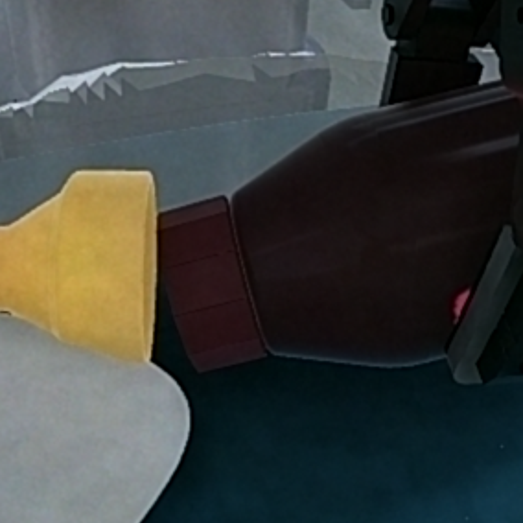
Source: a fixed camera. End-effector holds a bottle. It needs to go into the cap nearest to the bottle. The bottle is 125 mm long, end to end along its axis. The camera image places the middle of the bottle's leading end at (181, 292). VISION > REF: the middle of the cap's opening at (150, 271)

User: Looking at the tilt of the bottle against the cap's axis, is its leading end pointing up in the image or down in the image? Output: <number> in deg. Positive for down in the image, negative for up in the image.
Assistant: +16
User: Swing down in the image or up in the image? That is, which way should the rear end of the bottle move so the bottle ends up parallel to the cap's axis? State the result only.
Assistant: down
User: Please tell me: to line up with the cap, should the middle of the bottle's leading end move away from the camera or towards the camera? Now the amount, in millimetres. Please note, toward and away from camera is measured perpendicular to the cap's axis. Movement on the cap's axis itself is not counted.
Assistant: Unclear from this view: somewhere between 12.0 mm towards and 12.0 mm away. I'd look again from closer, or from another side.
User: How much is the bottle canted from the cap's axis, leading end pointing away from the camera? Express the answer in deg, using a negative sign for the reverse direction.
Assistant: +8
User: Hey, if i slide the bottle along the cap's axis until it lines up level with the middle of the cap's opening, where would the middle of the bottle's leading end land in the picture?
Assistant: (151, 291)
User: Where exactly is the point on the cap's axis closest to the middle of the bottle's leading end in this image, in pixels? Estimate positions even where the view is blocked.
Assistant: (181, 272)
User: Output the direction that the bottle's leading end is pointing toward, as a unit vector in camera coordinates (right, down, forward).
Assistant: [-0.93, 0.24, 0.26]
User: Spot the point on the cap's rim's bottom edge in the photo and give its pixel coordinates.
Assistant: (147, 361)
